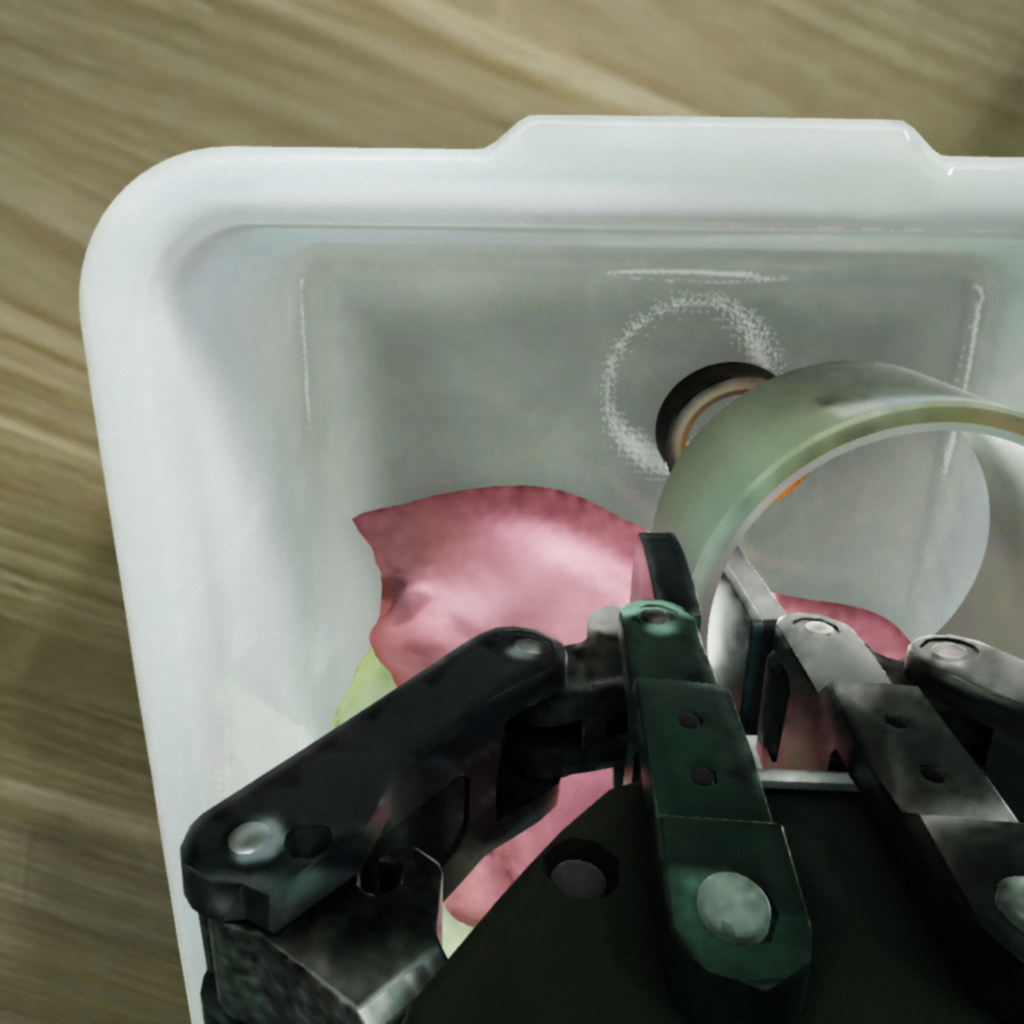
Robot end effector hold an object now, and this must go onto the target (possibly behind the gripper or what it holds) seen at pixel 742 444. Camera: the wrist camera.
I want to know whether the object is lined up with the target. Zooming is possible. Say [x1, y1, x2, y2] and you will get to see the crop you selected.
[474, 210, 1024, 760]
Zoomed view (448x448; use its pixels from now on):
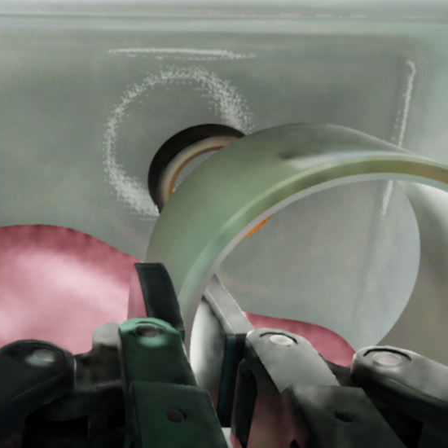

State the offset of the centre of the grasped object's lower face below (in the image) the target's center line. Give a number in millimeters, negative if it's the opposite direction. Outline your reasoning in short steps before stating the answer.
Leading end at (288, 271), target at (218, 190)
Gap along the axis ≈ 65.5 mm
Pushed straight on, it lands at (231, 207)
Its miss has a component of 16.2 px toward the bottom of the picture
Scale that way ≈ 2.52 px/mm
Offset = 16.2 / 2.52 = 6.4 mm
Answer: 6.4

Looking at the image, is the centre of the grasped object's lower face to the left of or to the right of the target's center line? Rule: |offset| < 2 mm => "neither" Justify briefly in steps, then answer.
Leading end at (288, 271), target at (218, 190)
Gap along the axis ≈ 65.5 mm
Pushed straight on, it lands at (231, 207)
Its miss has a component of 14.5 px right
Scale that way ≈ 2.62 px/mm
Offset = 14.5 / 2.62 = 5.5 mm
Answer: Right

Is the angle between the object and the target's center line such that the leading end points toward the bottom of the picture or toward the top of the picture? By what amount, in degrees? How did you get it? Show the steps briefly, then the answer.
Leading end at (288, 271)
30 mm back along its center line: (328, 314)
If it were straight, that would be at (328, 316)
The difference has a component of 1.3 px toward the top of the picture
At about 3.66 px/mm, that's 1.3 / 3.66 = 0.4 mm
Its back end leans asin(0.4 / 30) = 1° that way, so its leading end points toward the bottom of the picture
Answer: Down, 1°
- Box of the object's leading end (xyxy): [144, 123, 437, 398]
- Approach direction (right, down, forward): [0.03, -0.34, 0.94]
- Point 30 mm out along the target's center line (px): (239, 214)
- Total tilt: 1°
